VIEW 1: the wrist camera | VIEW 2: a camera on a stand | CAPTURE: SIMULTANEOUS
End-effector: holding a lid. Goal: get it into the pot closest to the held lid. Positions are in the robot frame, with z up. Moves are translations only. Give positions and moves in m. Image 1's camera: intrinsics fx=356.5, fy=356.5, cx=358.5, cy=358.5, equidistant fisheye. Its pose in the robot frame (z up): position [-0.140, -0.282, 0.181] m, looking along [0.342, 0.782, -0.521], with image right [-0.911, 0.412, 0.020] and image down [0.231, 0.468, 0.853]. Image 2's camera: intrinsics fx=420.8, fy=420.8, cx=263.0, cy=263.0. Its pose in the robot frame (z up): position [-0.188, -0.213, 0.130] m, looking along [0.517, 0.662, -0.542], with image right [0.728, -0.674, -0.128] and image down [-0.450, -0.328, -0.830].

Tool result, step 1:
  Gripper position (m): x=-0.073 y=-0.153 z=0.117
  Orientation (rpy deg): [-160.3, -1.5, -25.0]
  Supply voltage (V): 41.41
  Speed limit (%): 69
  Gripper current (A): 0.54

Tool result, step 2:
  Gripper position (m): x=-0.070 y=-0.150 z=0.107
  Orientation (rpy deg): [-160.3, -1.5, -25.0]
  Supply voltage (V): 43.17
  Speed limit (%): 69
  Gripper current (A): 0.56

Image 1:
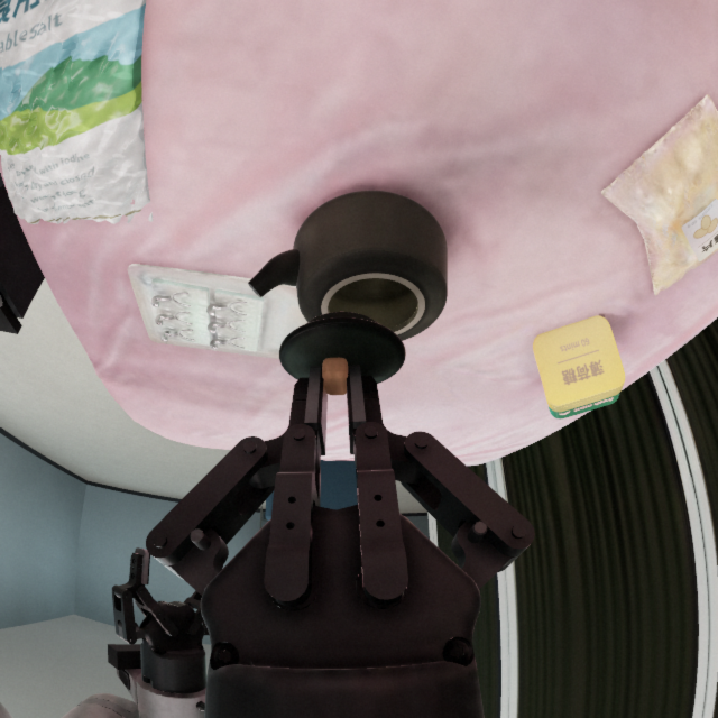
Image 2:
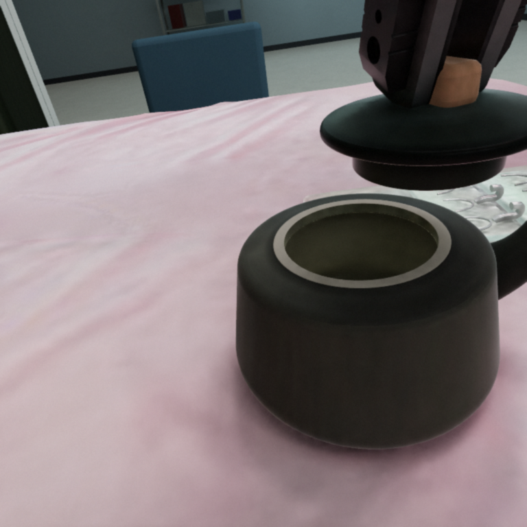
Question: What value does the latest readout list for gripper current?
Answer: 0.56 A
